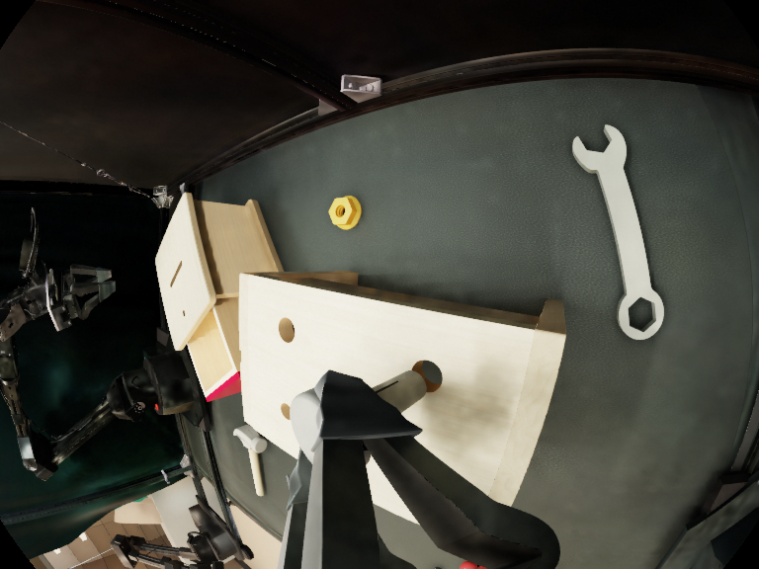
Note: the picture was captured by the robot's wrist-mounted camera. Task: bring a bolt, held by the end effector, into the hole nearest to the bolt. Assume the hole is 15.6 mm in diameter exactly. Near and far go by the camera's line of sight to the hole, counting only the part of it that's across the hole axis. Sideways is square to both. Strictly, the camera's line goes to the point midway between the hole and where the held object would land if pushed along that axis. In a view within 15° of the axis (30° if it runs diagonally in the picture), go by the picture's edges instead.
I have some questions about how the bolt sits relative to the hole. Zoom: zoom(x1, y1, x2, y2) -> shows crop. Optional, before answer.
zoom(380, 330, 480, 430)
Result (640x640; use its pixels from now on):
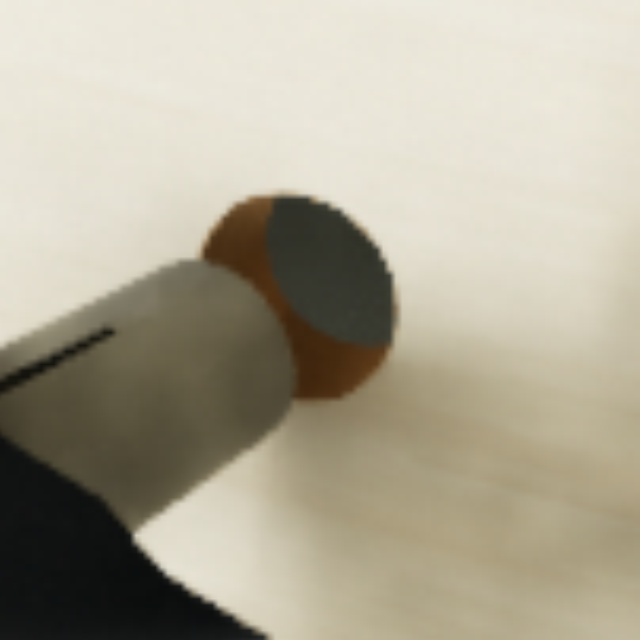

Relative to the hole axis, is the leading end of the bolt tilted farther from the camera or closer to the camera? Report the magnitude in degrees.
closer, 11°

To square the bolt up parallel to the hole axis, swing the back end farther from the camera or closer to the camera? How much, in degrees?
closer, 11°

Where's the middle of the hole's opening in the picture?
(294, 298)

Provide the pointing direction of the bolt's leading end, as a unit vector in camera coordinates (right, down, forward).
[0.68, -0.13, 0.72]

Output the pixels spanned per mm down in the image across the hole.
14.0

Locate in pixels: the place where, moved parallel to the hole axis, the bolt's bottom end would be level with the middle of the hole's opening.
(233, 338)

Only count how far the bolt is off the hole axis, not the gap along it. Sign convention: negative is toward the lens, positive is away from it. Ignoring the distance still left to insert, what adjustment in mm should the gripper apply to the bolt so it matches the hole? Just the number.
-6.1

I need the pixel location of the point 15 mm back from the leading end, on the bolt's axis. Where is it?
(75, 434)

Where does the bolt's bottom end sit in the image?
(214, 352)

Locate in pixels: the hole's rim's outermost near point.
(373, 239)
